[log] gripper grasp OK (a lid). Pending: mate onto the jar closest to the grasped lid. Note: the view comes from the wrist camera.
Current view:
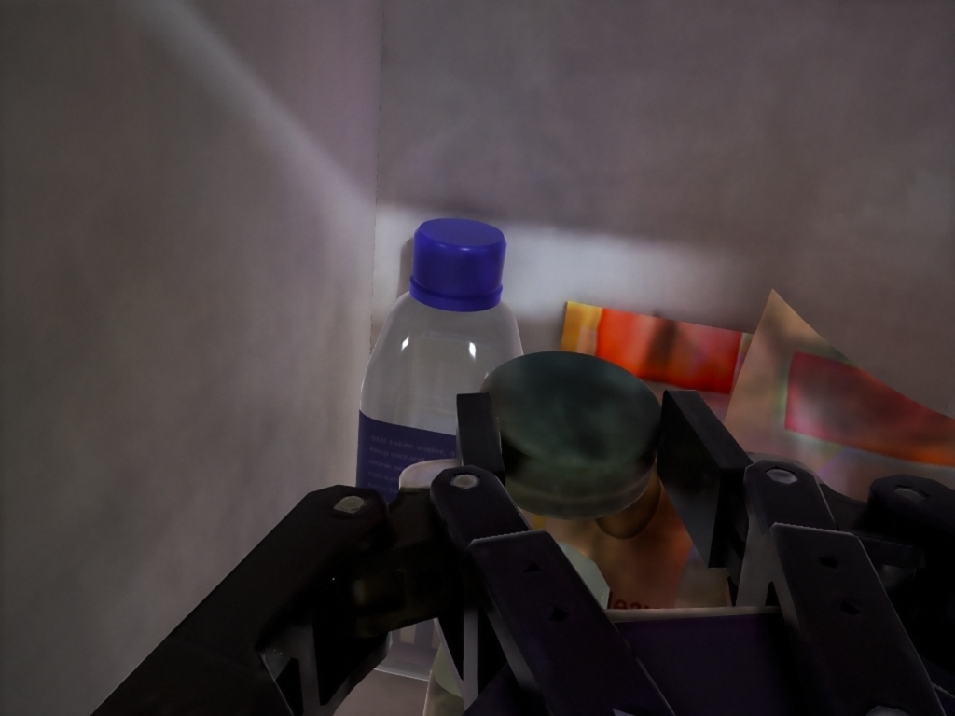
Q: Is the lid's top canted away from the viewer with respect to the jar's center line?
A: no
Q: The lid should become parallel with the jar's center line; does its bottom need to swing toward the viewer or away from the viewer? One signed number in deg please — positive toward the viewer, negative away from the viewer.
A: +7
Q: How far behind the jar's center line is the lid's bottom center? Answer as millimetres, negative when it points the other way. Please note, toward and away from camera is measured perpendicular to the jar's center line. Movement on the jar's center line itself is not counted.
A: -1.0
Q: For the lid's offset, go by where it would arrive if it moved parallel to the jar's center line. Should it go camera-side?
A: No.
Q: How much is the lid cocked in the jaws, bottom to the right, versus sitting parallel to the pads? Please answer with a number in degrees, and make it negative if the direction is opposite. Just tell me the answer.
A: -3
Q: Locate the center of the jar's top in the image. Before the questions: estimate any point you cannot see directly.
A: [538, 583]
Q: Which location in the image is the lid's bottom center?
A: [561, 452]
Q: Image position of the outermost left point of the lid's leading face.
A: [471, 435]
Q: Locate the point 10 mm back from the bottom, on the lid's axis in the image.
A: [566, 421]
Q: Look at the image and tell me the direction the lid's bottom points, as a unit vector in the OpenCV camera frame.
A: [-0.07, 0.83, 0.56]
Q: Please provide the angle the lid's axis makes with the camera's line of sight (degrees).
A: 50
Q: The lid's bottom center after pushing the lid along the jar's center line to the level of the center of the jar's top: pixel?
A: [536, 585]
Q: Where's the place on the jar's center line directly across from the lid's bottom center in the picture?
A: [563, 451]
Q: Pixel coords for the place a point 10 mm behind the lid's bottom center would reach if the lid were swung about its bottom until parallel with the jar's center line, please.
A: [567, 418]
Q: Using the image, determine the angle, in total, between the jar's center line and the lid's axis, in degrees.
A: 7
